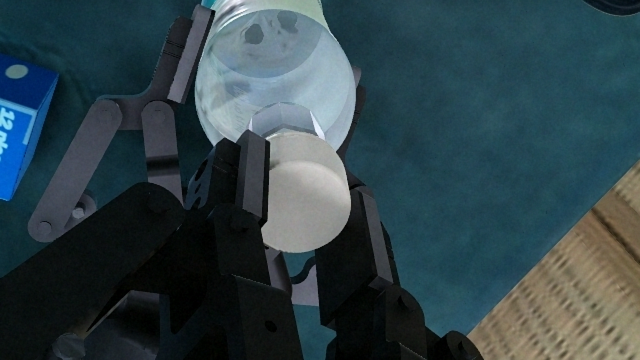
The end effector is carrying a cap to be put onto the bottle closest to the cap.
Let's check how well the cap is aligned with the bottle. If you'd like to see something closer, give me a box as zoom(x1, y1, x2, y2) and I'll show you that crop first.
zoom(200, 70, 390, 260)
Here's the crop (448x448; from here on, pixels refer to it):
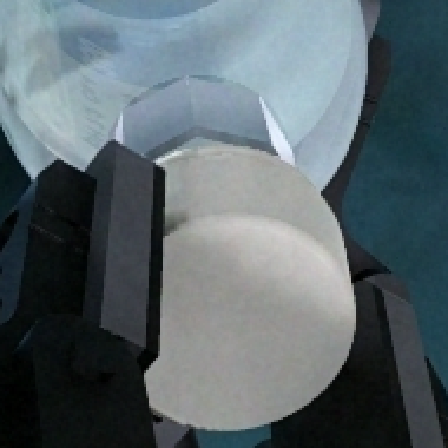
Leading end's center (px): [217, 249]
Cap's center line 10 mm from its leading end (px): [223, 291]
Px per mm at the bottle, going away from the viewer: 6.9
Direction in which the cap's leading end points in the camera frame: [-0.11, -0.50, 0.86]

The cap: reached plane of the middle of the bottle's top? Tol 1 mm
No
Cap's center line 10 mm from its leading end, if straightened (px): [225, 291]
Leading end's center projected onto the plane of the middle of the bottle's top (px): [215, 238]

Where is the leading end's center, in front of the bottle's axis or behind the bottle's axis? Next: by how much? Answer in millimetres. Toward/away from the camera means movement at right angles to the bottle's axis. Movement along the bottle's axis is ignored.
Behind, 3.2 mm
